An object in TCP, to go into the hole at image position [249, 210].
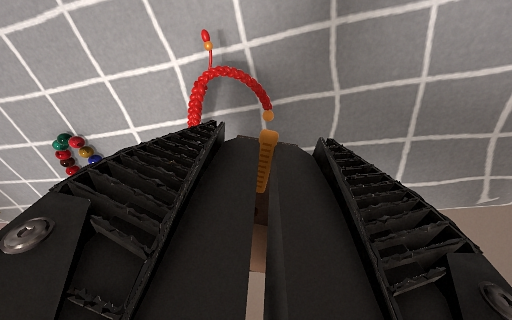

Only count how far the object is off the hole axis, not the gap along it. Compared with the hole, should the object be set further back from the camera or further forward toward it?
Further forward
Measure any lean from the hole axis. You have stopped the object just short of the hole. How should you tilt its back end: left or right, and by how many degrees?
Left, 4°
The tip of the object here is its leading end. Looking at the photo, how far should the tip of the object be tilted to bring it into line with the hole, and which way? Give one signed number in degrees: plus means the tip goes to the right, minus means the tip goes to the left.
4°
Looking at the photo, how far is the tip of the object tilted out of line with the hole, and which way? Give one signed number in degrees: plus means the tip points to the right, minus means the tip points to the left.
-4°
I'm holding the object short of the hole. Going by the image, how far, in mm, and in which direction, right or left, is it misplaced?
2 mm, right
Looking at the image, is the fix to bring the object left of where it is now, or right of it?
The fix is to bring it left.
